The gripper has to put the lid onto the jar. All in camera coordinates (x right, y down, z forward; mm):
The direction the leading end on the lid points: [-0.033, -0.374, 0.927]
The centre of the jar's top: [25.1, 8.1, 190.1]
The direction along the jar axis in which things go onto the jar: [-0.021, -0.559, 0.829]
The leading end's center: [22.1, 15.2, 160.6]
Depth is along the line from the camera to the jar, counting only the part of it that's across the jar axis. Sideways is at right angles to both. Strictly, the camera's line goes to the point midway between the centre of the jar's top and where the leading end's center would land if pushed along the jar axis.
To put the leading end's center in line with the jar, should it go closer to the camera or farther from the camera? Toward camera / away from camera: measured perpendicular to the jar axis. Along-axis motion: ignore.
farther
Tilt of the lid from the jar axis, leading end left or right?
left
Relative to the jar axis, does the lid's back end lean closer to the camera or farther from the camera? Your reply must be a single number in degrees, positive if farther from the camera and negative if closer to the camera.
-11
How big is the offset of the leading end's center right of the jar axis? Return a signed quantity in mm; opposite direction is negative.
-1.0
